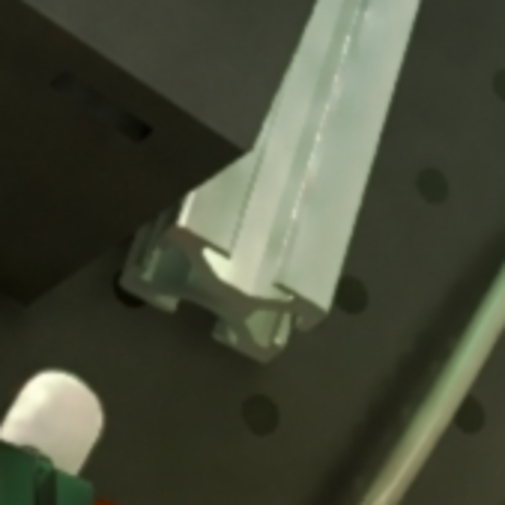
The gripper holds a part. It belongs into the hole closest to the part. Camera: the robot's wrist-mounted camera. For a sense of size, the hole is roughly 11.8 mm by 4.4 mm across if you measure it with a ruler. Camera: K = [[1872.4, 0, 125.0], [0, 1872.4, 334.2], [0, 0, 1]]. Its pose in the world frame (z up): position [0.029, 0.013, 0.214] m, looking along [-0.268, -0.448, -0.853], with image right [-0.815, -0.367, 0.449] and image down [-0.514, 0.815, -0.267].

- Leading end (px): (77, 379)
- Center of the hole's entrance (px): (102, 107)
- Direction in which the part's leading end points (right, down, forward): [0.47, -0.83, 0.30]
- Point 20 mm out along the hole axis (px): (29, 255)
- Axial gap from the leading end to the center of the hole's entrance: 30.3 mm
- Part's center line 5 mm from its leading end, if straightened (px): (58, 420)
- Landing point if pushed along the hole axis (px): (184, 146)
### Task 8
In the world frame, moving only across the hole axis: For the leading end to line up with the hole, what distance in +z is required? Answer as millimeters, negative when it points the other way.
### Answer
-2.5
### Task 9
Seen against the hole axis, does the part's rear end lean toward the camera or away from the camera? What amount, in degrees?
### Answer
Away, 9 degrees
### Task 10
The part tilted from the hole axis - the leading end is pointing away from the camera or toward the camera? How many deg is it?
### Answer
Toward, 9 degrees
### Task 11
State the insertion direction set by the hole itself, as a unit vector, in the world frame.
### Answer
[0.00, -1.00, 0.00]
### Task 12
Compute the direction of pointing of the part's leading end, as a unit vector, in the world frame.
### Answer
[-0.04, -0.98, 0.17]
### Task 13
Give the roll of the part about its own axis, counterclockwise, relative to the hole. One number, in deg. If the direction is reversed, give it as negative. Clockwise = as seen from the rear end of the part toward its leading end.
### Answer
5
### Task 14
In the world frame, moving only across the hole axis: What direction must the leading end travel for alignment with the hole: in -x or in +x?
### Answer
+x
